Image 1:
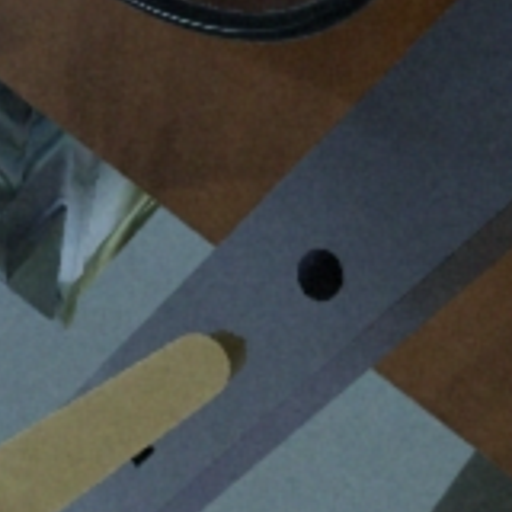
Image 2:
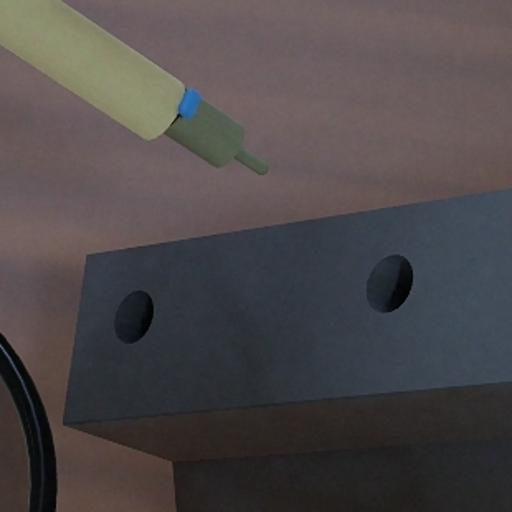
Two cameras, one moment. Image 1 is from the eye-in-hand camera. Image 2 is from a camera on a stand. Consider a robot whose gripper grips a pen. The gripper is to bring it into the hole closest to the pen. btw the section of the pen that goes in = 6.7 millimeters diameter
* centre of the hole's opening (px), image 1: (319, 275)
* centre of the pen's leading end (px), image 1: (242, 341)
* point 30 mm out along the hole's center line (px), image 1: (208, 297)
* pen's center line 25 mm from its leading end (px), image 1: (172, 388)
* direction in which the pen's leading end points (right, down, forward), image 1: [0.40, -0.25, 0.88]
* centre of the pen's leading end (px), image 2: (266, 171)
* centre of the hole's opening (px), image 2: (389, 283)
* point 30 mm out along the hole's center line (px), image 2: (245, 222)
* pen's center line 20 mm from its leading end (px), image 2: (157, 98)
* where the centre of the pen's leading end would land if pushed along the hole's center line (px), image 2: (400, 231)
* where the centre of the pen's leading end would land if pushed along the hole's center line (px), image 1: (343, 316)
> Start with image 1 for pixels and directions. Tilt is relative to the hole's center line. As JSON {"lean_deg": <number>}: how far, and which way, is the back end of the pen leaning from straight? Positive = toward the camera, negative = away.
{"lean_deg": 12.9}
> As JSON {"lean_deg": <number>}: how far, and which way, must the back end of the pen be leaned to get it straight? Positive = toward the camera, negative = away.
{"lean_deg": -12.9}
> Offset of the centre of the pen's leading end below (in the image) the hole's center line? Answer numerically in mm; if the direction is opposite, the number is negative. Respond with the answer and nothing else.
7.3
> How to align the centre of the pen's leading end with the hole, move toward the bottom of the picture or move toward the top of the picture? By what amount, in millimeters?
7.3 mm up
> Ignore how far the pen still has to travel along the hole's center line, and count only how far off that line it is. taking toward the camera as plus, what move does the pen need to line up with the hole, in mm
-2.6 mm
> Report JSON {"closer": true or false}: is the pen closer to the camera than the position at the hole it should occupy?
{"closer": true}
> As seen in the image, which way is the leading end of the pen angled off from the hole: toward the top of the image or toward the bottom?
top
